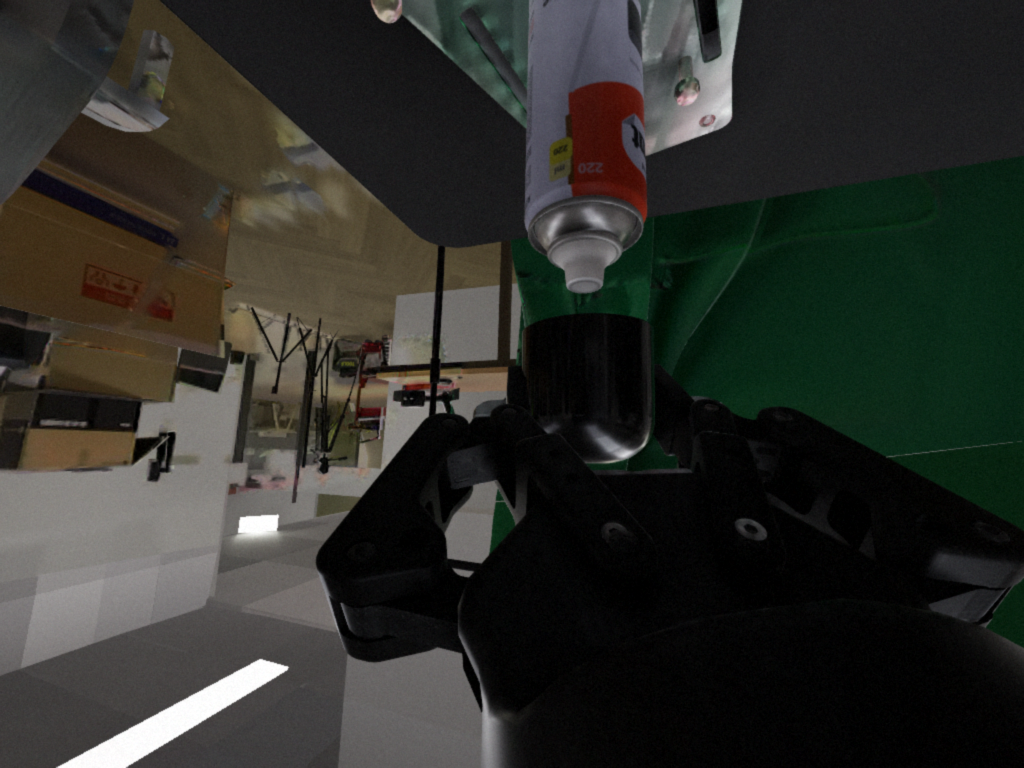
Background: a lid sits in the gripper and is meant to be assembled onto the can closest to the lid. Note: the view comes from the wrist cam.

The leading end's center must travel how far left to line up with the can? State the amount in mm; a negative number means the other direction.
0
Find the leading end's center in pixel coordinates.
[585, 333]
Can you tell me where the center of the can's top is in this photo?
[584, 287]
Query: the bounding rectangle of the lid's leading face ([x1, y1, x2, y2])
[521, 312, 653, 349]
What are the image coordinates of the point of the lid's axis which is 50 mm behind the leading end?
[587, 455]
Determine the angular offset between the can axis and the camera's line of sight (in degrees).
67°
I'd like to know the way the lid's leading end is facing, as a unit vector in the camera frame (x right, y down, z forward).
[0.02, -0.99, 0.15]
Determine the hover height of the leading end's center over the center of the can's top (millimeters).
21 mm
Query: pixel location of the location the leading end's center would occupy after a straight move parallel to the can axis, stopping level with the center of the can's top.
[585, 285]
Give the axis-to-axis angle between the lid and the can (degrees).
0°
